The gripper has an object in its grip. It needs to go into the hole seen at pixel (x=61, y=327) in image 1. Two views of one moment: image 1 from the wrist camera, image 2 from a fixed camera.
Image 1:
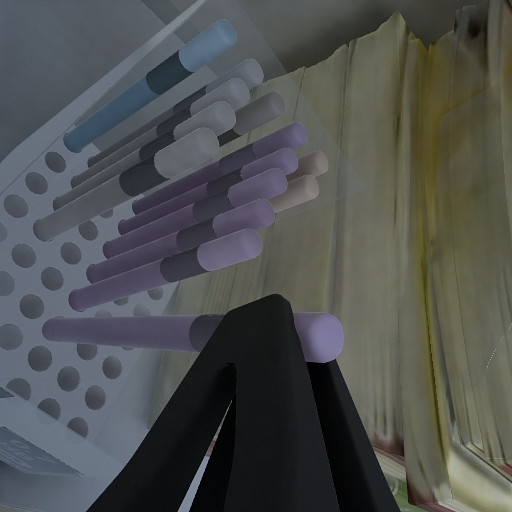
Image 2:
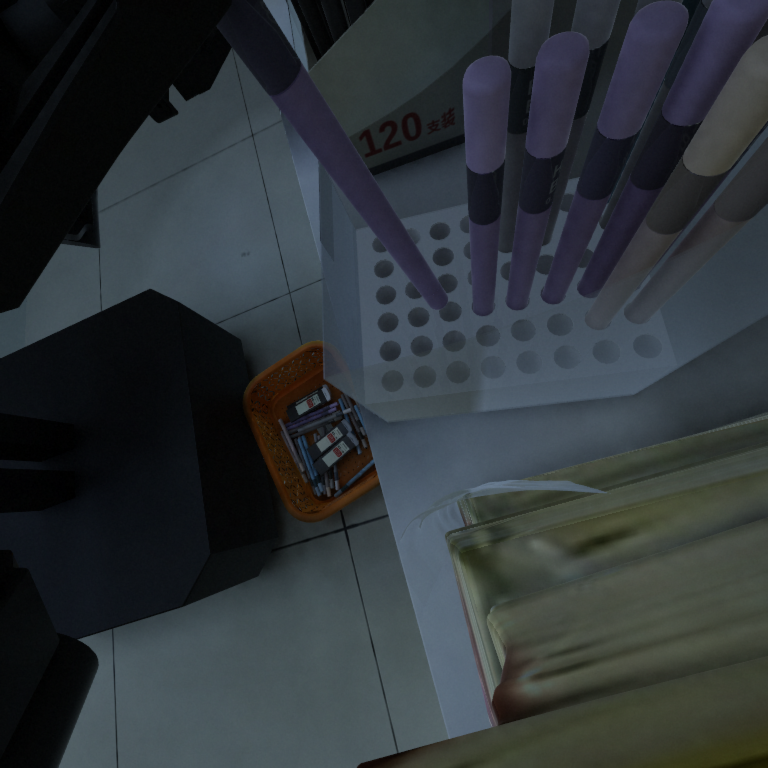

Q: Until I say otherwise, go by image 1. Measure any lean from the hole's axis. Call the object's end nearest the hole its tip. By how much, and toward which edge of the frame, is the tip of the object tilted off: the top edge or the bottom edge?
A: 6° toward the top edge

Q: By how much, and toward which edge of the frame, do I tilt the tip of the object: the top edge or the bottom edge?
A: 6° toward the bottom edge

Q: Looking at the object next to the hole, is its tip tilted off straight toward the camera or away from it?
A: Its tip is tilted off away from the camera.

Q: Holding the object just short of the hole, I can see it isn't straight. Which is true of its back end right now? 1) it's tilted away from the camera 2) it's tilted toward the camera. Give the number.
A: 2

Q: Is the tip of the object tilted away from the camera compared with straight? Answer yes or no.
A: yes

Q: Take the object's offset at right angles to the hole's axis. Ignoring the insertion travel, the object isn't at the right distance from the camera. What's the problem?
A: It's too close to the camera.

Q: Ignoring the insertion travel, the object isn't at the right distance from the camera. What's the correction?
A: Move it farther from the camera.

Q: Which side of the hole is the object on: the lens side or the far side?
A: the lens side
